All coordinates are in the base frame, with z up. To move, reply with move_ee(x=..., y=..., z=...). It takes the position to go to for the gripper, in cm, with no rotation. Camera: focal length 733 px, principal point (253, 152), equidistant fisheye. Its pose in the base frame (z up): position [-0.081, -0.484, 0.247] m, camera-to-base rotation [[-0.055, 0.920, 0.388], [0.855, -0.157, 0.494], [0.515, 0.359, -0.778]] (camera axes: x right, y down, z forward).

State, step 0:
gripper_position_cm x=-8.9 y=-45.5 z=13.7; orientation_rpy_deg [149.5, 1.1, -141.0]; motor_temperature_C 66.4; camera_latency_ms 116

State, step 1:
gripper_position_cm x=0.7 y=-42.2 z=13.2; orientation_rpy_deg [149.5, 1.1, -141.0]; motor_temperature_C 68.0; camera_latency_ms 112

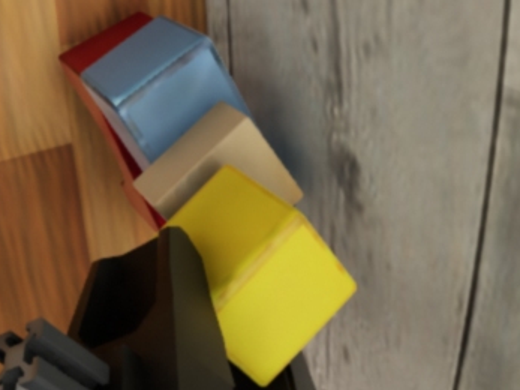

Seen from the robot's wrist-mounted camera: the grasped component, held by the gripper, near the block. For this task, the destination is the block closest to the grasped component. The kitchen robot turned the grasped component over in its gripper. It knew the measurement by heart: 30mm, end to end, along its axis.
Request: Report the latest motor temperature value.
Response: 68.0 C
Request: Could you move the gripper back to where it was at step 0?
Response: move_ee(x=-8.9, y=-45.5, z=13.7)
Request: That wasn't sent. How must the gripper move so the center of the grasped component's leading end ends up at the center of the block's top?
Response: move_ee(x=0.1, y=-41.2, z=12.6)
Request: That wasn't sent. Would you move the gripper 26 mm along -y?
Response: move_ee(x=0.7, y=-44.8, z=13.2)
